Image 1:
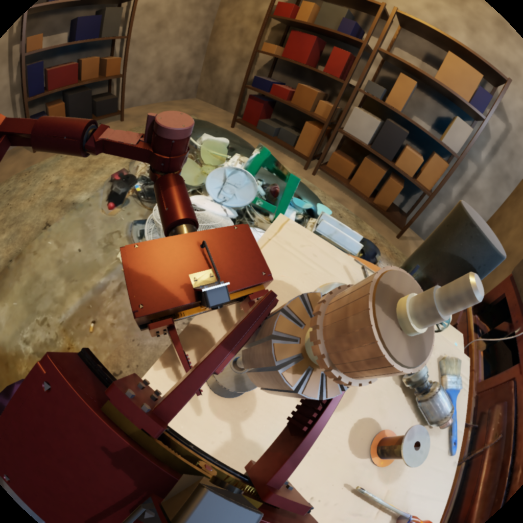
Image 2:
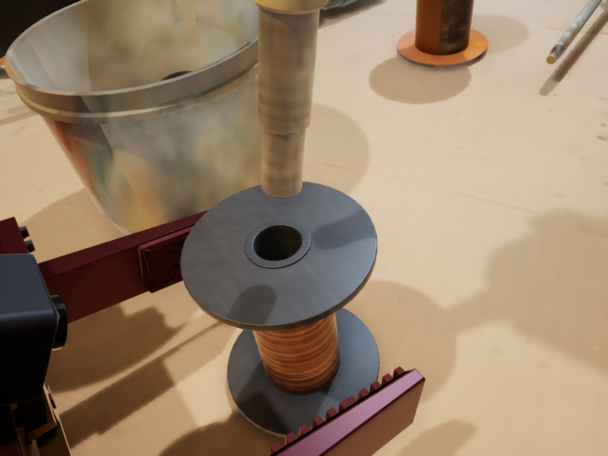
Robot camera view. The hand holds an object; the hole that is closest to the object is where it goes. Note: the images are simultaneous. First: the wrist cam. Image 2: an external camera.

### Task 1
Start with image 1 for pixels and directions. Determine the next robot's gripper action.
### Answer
Tilt the object's tail end 4° left and 10° up in the image, pivoting on its bottom. Move the object 0.26 cm right and 0.39 cm up in the image. Then guide it straight in.
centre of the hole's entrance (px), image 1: (240, 363)
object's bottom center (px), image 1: (241, 362)
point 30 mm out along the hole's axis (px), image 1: (247, 355)
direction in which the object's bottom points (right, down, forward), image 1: [-0.35, 0.44, 0.83]
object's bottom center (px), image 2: (281, 189)
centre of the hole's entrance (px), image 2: (277, 242)
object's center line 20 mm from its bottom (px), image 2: (284, 116)
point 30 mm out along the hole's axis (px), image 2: (259, 155)
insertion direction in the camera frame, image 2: [0.11, 0.71, 0.70]
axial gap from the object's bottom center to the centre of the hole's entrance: 2.08 cm
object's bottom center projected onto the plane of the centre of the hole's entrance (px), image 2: (292, 246)
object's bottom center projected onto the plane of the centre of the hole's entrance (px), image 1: (237, 367)
